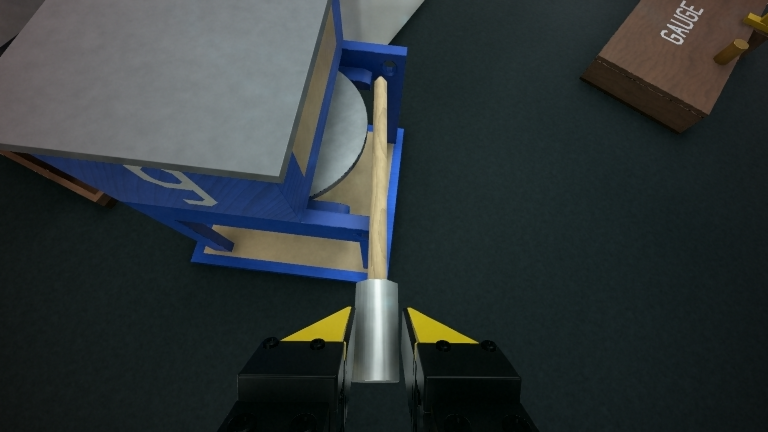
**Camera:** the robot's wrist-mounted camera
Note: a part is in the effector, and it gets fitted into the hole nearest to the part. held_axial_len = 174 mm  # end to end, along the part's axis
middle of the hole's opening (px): [389, 68]
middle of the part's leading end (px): [380, 78]
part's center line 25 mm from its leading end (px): [380, 104]
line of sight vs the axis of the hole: 43°
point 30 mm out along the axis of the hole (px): [383, 103]
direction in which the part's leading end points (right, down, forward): [0.01, -0.86, 0.51]
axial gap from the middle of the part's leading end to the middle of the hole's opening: 12 mm
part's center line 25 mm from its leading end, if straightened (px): [376, 109]
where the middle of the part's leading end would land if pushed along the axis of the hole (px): [383, 64]
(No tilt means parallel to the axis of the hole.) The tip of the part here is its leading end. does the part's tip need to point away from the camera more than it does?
no
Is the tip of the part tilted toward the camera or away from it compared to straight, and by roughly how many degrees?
Away from the camera, 11°
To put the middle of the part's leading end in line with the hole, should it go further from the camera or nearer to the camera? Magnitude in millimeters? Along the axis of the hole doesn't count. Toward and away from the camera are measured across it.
2 mm further
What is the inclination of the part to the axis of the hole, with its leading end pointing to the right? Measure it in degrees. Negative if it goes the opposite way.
-5
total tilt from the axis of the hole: 12°
